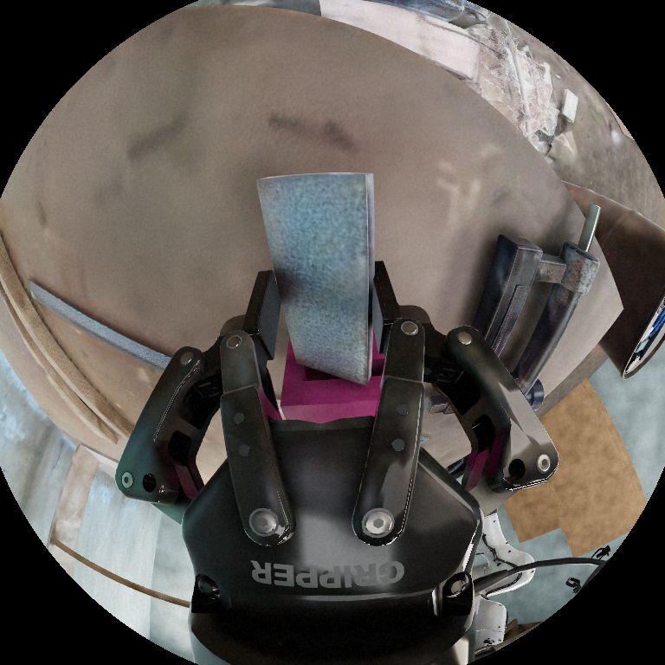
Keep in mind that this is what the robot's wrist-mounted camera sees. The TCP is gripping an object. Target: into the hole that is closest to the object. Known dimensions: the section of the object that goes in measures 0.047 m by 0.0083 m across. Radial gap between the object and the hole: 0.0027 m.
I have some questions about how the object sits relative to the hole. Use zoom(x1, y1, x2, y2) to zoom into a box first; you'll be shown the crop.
zoom(120, 180, 490, 550)
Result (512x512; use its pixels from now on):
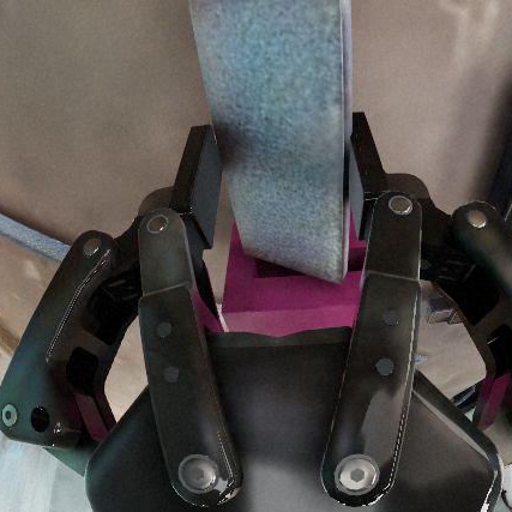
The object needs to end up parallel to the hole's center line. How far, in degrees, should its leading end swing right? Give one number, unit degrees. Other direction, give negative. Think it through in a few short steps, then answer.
Leading end at (293, 262)
50 mm back along its center line: (283, 166)
If it were straight, that would be at (283, 165)
The difference has a component of 0.5 px left
At about 2.93 px/mm, that's 0.5 / 2.93 = 0.2 mm
Its rear end leans asin(0.2 / 50) = 0° that way
Answer: 0
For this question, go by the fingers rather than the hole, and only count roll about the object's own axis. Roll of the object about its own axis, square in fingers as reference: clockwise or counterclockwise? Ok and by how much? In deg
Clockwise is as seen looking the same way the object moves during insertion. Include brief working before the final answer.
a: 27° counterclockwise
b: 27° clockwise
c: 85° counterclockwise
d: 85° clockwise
Across its leading end, its midline runs from (248, 248) to (344, 278)
Square in the fingers, that would run from (241, 266) to (347, 258)
So it's rolled about 27° clockwise
Answer: b
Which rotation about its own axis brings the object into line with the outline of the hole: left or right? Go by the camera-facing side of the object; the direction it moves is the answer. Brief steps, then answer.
Across its leading end, its midline runs from (248, 248) to (344, 278)
Matched to the hole, that would run from (241, 266) to (347, 258)
So it's rolled about 27° left
Answer: Right
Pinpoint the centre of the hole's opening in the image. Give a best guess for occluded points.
(312, 262)
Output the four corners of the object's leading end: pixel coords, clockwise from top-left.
(253, 242), (347, 271), (340, 285), (244, 254)
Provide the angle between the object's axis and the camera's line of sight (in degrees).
41°
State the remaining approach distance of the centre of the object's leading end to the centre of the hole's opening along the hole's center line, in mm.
1.0 mm
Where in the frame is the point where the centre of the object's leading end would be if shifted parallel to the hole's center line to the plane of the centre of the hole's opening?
(294, 264)
